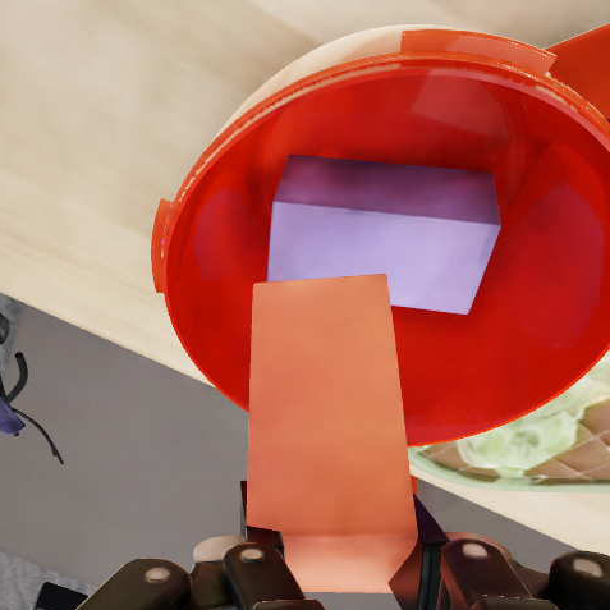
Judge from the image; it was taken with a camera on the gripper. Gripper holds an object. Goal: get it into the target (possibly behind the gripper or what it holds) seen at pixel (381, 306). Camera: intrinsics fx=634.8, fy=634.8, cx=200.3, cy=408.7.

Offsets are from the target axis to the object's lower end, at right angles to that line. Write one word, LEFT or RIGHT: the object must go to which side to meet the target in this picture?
RIGHT

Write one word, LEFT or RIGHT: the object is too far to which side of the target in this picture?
LEFT

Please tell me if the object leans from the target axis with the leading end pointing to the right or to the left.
left

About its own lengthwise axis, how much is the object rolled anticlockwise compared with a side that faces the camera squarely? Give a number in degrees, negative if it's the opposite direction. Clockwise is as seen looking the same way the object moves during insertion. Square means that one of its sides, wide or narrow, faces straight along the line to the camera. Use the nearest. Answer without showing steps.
-1

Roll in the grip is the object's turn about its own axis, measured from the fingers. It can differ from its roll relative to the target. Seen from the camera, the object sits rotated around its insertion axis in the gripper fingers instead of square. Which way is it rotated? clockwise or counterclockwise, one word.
counterclockwise

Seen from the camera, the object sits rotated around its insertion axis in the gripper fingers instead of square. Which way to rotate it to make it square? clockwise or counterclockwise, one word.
clockwise

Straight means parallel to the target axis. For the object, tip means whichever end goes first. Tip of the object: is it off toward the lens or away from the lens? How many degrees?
Toward the lens, 8°

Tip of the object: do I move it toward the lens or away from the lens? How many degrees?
Away from the lens, 8°
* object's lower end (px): (319, 320)
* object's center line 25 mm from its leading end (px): (322, 388)
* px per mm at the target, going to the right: 3.4
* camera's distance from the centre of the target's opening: 20.3 cm
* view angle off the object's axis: 48°
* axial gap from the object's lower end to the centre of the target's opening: 0.80 cm
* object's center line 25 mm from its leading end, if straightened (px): (313, 379)
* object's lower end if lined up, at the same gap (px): (381, 323)
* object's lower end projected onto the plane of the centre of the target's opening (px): (321, 303)
